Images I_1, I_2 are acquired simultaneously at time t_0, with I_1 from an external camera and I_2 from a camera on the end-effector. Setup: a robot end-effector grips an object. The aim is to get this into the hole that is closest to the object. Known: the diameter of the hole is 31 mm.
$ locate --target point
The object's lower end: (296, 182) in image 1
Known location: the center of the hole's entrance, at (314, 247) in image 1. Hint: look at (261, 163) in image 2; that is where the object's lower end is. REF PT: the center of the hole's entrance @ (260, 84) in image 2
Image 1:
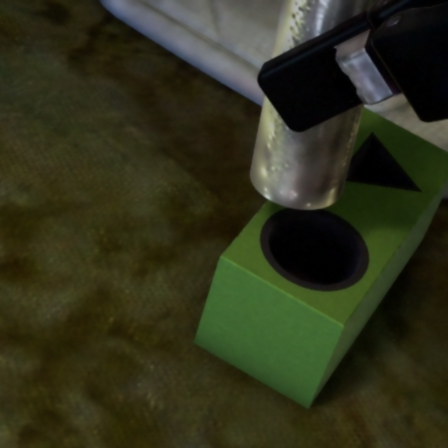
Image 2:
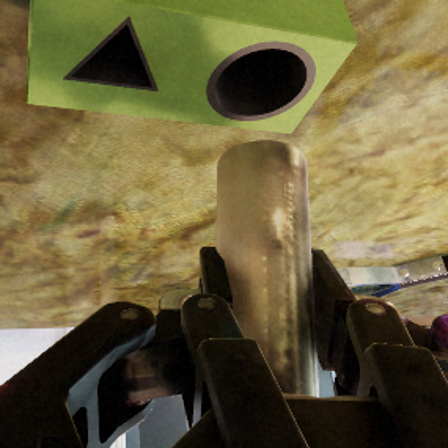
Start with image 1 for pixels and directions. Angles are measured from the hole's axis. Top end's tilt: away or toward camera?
away
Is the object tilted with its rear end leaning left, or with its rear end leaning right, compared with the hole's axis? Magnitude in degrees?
left, 6°
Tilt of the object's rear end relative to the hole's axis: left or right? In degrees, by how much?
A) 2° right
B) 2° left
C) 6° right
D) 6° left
D
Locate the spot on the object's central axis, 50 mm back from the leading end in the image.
(326, 42)
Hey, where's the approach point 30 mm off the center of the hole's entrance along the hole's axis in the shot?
(339, 183)
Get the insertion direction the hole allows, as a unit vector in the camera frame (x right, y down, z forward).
[-0.22, 0.64, 0.74]
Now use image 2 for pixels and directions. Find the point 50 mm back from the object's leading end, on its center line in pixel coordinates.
(264, 306)
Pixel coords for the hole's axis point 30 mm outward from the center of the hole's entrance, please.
(277, 157)
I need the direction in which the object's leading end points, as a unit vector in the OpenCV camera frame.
[0.04, -0.93, 0.37]
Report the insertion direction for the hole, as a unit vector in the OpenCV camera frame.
[-0.10, -0.88, 0.46]
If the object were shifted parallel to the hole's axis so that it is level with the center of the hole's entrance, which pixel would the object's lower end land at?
(249, 110)
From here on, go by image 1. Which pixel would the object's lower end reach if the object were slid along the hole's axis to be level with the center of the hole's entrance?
(279, 231)
